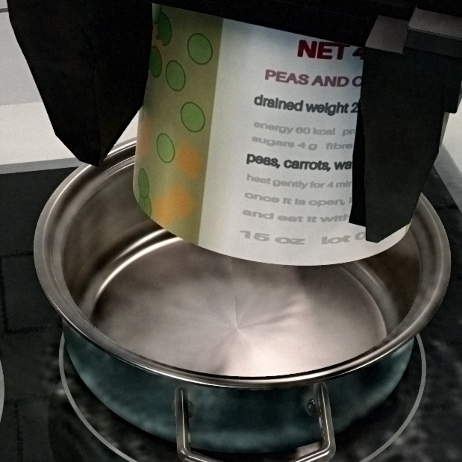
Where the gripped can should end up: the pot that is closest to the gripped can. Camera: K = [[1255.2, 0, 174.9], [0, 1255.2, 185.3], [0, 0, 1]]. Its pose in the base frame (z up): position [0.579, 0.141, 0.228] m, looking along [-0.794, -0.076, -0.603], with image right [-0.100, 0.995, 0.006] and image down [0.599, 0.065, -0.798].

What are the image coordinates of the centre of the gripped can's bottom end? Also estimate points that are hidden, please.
[271, 195]
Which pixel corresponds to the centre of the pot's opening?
[241, 235]
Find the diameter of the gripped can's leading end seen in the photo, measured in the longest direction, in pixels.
279
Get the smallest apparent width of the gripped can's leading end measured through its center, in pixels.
125
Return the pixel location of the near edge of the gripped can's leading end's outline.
[271, 264]
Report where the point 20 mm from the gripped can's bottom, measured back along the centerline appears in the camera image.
[282, 117]
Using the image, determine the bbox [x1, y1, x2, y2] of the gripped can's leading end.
[133, 137, 411, 266]
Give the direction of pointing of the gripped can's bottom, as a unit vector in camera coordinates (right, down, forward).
[-0.09, 0.89, 0.44]
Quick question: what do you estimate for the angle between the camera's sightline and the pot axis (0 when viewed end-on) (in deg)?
50.8
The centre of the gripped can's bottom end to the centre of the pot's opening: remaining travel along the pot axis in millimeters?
13.8 mm
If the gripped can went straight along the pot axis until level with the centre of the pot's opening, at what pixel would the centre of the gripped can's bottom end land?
[268, 241]
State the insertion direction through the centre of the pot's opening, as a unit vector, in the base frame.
[0.00, 0.00, -1.00]
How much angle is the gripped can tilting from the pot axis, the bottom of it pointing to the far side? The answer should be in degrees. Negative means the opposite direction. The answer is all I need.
-10.9
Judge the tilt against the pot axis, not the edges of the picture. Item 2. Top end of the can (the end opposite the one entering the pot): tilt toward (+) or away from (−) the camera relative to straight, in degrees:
-10.9°
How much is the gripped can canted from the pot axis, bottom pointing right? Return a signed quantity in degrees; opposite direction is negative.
-3.9
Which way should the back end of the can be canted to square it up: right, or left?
It should be canted left.
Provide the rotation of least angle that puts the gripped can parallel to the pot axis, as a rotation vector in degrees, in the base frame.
[4, 11, 0]
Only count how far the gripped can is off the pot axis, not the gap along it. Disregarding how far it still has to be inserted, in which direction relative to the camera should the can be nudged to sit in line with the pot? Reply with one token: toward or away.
away
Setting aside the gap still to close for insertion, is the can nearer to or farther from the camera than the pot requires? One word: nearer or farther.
nearer
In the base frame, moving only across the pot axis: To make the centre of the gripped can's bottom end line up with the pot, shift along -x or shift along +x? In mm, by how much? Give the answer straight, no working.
1.4 mm -x
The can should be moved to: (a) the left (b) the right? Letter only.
a
